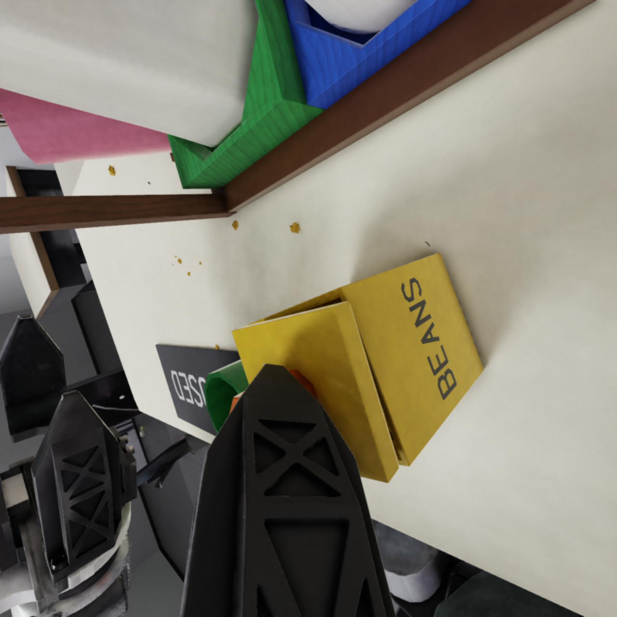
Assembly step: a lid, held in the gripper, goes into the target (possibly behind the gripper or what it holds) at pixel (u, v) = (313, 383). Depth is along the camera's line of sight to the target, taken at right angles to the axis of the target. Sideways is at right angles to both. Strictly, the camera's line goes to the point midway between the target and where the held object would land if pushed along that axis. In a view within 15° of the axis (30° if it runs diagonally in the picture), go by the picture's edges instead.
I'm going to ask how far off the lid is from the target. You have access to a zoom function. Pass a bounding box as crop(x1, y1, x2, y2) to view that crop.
crop(240, 220, 570, 550)
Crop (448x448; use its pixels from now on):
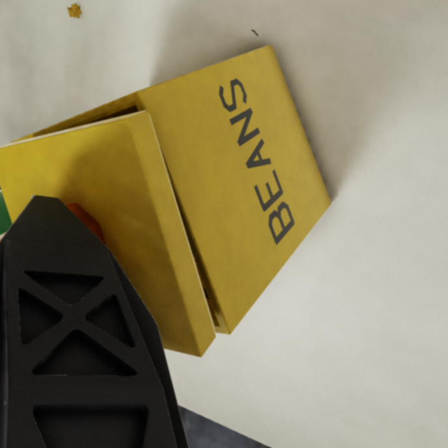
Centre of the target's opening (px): (99, 221)
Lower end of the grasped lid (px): (101, 222)
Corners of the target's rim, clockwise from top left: (15, 148), (134, 103), (218, 324), (74, 305)
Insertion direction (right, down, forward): [0.69, -0.26, 0.68]
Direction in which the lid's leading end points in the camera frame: [0.65, -0.25, 0.72]
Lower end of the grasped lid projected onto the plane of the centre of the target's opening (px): (111, 216)
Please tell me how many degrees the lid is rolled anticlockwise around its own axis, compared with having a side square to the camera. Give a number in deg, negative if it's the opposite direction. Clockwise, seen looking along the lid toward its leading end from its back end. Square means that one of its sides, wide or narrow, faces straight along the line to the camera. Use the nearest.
-22
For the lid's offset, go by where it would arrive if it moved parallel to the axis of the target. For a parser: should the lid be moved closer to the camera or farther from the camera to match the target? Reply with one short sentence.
It should be moved farther from the camera.
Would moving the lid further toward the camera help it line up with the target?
No
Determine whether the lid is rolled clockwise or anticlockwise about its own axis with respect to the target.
Clockwise
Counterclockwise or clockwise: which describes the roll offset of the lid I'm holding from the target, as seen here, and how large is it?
Clockwise, 5°.
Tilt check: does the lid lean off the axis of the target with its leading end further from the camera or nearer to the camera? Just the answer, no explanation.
Further
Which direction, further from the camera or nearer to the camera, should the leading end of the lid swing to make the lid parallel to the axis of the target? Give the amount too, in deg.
3 degrees nearer
